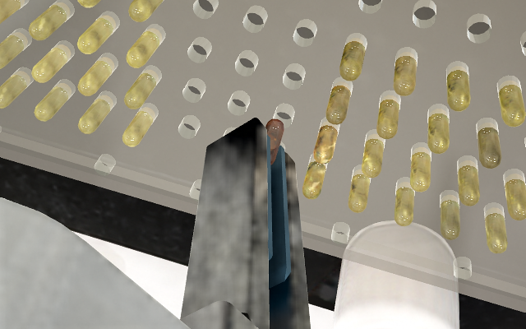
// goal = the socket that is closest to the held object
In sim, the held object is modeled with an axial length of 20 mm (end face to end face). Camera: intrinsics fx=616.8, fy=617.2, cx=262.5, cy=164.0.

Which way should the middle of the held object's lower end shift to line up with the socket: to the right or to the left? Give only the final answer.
right

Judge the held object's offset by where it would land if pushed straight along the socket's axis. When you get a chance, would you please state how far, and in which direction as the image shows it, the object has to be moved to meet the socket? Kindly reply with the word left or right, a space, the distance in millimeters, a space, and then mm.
right 2 mm

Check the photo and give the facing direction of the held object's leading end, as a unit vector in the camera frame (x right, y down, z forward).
[0.22, -0.72, 0.66]

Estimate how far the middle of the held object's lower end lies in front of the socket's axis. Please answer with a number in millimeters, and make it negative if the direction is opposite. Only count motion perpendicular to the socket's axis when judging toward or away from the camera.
0

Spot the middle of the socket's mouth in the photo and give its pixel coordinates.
(282, 120)

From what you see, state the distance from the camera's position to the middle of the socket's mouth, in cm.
20.1 cm

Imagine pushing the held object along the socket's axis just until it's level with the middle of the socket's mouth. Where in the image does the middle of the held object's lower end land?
(277, 118)

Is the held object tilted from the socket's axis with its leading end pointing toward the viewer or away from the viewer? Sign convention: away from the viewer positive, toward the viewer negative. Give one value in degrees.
-9

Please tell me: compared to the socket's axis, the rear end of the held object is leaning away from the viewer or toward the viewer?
away

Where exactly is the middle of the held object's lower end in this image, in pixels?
(276, 121)

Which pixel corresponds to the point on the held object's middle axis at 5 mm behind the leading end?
(273, 132)

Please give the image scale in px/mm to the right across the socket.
3.1

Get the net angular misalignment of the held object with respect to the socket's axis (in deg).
9°
